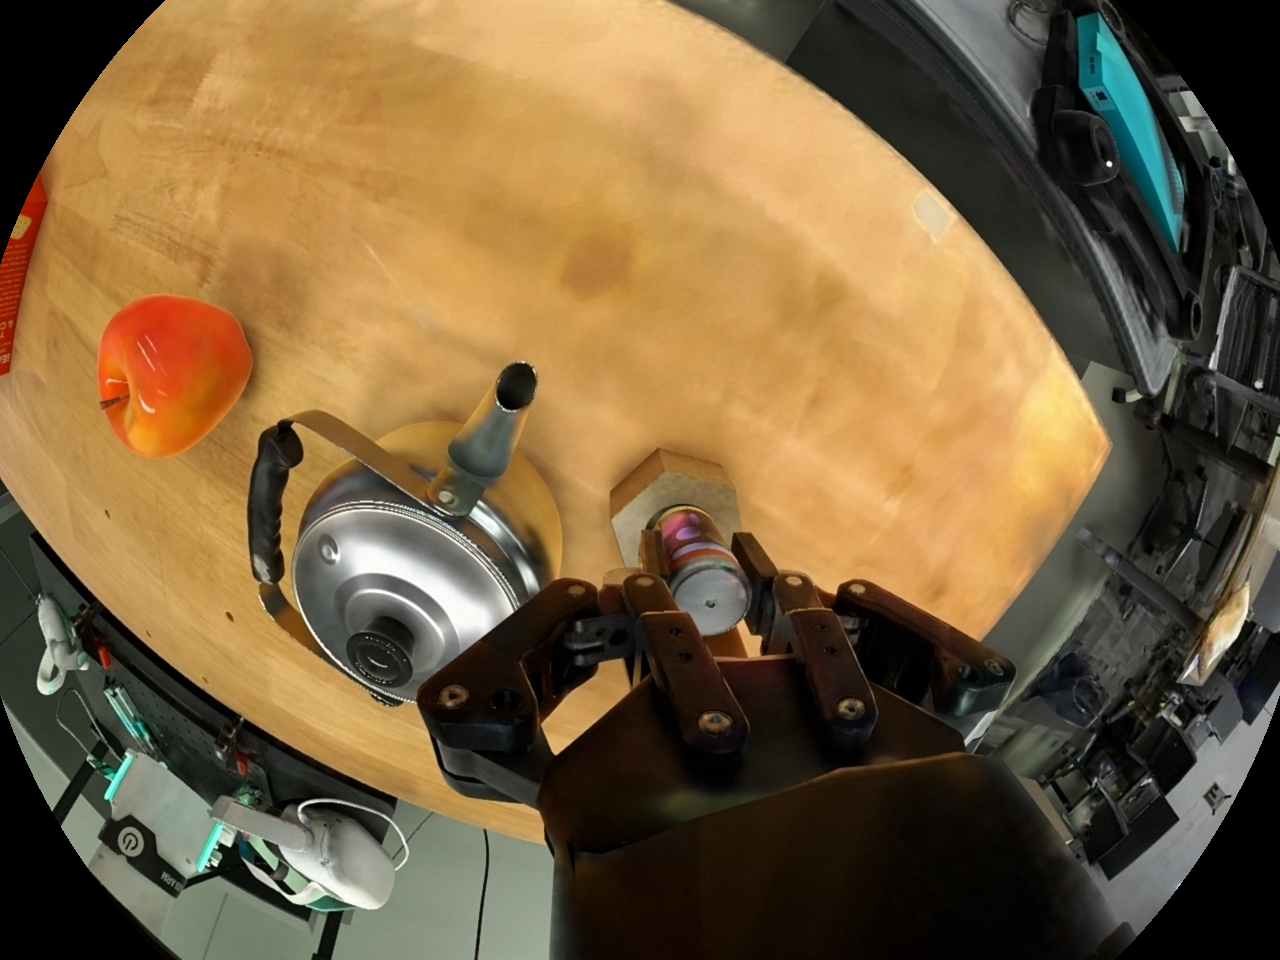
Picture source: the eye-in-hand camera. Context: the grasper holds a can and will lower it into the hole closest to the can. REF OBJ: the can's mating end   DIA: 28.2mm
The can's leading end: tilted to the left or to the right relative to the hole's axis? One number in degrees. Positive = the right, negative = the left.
0
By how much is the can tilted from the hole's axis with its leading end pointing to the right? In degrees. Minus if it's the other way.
0
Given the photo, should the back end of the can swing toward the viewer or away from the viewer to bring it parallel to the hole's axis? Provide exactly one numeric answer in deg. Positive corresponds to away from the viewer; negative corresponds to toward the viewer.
7
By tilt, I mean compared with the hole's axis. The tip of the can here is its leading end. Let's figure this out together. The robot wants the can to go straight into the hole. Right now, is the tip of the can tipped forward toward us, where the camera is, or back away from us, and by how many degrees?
Back away from us, 7 degrees.
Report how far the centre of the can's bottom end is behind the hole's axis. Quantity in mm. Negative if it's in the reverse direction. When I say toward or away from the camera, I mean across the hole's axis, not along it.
-0.4
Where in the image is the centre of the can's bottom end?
(684, 535)
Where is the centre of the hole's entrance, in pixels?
(680, 535)
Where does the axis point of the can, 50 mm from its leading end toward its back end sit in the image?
(701, 595)
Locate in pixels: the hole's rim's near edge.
(671, 504)
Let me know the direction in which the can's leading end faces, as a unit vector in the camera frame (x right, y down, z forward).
[-0.03, -0.28, 0.96]
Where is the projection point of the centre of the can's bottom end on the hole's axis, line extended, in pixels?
(680, 537)
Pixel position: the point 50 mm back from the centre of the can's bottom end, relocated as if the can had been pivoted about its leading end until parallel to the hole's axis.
(705, 609)
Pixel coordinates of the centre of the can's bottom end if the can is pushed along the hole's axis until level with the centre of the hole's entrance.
(683, 533)
